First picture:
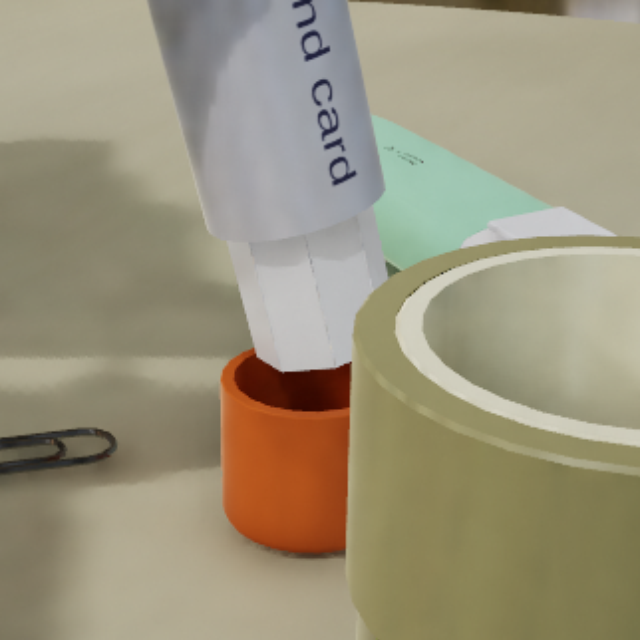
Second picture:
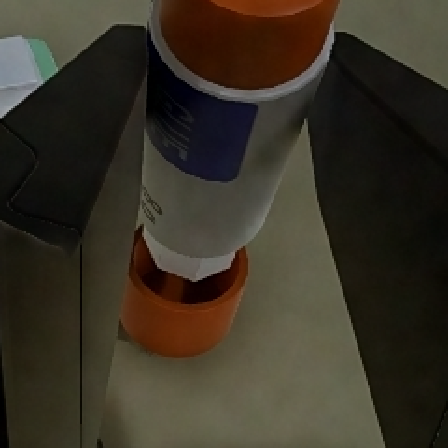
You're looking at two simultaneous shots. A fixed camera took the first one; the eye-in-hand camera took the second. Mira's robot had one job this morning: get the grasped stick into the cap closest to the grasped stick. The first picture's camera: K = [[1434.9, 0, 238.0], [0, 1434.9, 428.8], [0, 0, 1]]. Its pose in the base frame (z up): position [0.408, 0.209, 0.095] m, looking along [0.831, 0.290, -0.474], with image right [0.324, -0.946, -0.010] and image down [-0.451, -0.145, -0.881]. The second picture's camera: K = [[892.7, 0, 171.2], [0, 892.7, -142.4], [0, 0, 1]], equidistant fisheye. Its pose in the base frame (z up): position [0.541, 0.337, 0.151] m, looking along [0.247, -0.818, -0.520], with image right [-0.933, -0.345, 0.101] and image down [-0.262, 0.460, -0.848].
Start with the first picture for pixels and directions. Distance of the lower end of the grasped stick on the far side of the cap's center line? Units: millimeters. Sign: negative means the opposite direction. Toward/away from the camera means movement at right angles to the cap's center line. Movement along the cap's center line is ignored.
-0.3

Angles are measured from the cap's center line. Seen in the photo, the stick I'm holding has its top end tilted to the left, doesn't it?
Yes
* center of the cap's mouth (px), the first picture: (310, 376)
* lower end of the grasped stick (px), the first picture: (327, 339)
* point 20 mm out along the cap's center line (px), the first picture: (312, 216)
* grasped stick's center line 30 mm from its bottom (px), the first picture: (268, 91)
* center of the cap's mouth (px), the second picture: (187, 259)
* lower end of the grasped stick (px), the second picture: (192, 234)
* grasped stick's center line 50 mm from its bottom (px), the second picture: (227, 88)
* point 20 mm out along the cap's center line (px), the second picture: (201, 191)
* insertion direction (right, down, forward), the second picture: [-0.10, 0.85, 0.52]
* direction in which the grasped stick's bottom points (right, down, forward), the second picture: [-0.06, 0.71, 0.70]
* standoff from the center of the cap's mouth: 5.0 mm
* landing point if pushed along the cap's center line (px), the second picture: (189, 250)
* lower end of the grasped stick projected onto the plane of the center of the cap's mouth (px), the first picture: (326, 377)

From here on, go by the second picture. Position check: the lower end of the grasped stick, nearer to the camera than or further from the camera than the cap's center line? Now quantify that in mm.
further, 2.0 mm

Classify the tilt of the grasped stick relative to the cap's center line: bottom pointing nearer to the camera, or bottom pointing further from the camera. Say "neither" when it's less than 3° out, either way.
further

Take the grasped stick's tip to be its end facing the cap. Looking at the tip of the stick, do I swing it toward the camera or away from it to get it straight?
Toward
